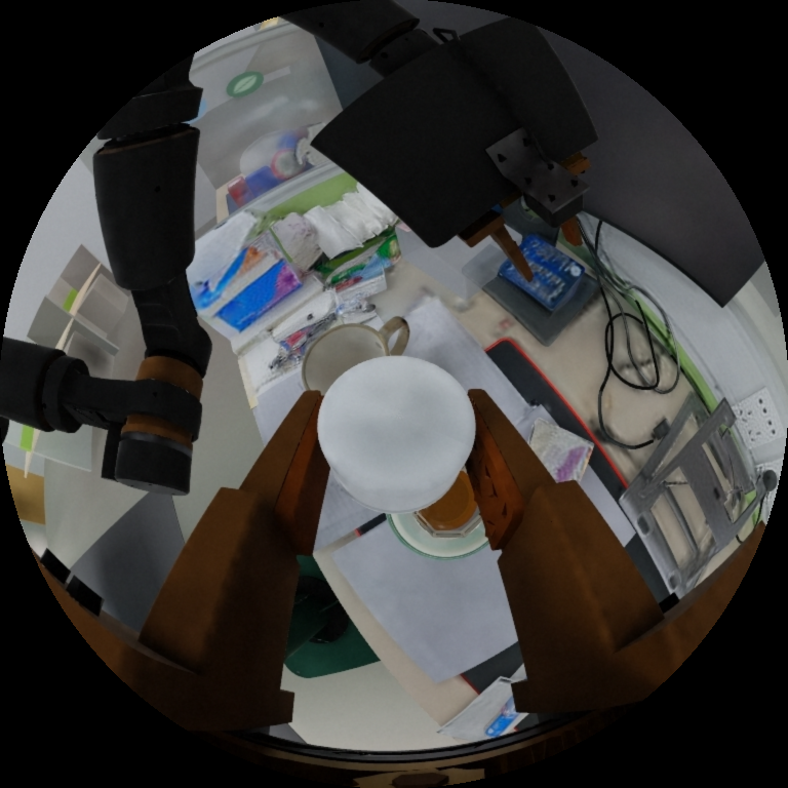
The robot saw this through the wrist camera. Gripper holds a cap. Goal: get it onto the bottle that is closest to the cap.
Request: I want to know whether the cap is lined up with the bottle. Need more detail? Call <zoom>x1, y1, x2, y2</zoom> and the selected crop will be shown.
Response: <zoom>290, 360, 580, 650</zoom>
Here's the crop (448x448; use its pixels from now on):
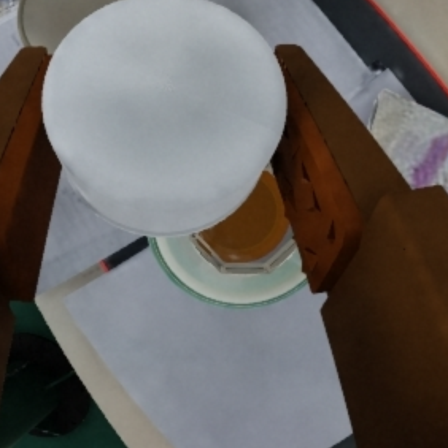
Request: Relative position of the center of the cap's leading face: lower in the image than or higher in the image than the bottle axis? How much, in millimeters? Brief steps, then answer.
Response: Leading end at (163, 136), bottle at (247, 217)
Gap along the axis ≈ 25.9 mm
Pushed straight on, it lands at (183, 157)
Its miss has a component of 62.4 px up in the image
Scale that way ≈ 4.85 px/mm
Offset = 62.4 / 4.85 = 12.9 mm
So: 12.9 mm higher
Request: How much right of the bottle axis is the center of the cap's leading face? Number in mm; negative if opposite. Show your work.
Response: Leading end at (163, 136), bottle at (247, 217)
Gap along the axis ≈ 25.9 mm
Pushed straight on, it lands at (183, 157)
Its miss has a component of 63.3 px left
Scale that way ≈ 4.94 px/mm
Offset = 63.3 / 4.94 = 12.8 mm
So: -12.8
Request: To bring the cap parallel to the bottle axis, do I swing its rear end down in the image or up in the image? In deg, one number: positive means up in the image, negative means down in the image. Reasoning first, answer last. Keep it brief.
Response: Leading end at (163, 136)
10 mm back along its center line: (164, 106)
If it were straight, that would be at (150, 122)
The difference has a component of 16.2 px up in the image
At about 7.7 px/mm, that's 16.2 / 7.7 = 2.1 mm
Its rear end leans asin(2.1 / 10) = 12° that way, so its leading end points down in the image
So: -12
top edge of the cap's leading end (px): (162, 50)
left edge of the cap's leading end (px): (61, 130)
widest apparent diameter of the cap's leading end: 204 px
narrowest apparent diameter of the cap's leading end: 187 px
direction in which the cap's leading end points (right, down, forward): [-0.01, 0.56, 0.83]
